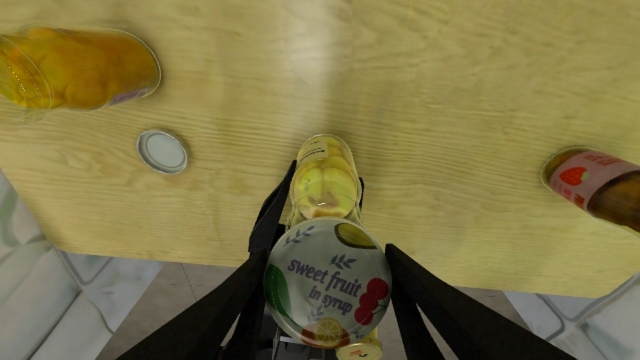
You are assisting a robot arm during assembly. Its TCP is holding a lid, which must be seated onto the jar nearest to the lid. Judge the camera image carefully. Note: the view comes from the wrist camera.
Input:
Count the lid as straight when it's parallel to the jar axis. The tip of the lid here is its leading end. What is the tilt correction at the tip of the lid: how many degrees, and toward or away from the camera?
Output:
31° toward the camera
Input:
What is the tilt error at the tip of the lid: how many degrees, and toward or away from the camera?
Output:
31° away from the camera
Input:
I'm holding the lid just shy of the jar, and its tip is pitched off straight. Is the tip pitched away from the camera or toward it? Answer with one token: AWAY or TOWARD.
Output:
AWAY
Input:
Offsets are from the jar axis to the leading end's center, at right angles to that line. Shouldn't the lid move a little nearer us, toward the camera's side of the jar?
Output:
No
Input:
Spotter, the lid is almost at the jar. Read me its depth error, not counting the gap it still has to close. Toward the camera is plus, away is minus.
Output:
+12 mm
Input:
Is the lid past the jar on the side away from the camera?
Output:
No
